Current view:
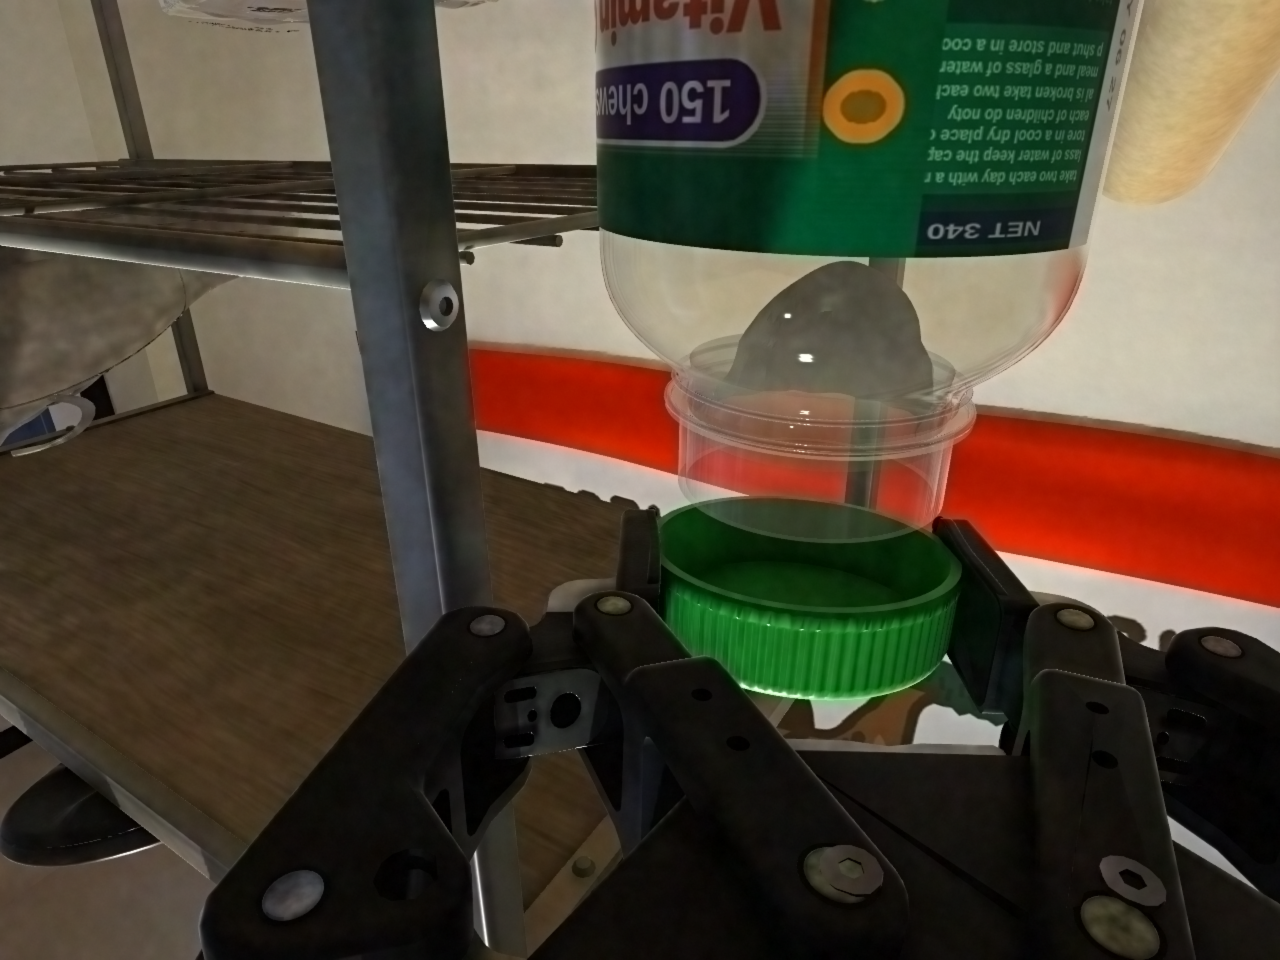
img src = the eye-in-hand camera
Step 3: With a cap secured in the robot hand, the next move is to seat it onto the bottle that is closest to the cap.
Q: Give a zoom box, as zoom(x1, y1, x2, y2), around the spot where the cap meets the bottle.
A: zoom(460, 220, 1060, 820)
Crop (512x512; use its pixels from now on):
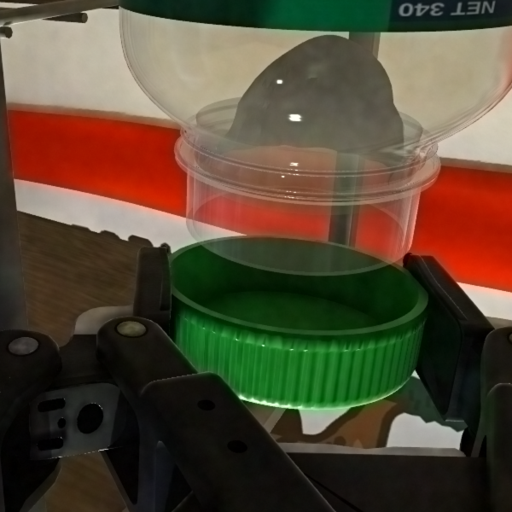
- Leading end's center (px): (289, 276)
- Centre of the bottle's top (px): (295, 225)
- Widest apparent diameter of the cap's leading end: 273 px
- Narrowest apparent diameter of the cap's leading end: 97 px

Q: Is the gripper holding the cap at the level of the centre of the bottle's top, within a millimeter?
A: No
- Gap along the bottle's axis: 10 mm
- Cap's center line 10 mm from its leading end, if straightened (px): (286, 314)
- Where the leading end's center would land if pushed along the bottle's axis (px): (293, 236)

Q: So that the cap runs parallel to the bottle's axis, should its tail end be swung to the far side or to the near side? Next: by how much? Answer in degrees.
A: 6.8 degrees to the far side

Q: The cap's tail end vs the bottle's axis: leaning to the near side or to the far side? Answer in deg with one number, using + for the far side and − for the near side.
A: -6.8

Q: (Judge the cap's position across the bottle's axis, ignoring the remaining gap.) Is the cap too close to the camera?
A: Yes.

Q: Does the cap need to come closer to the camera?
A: No.
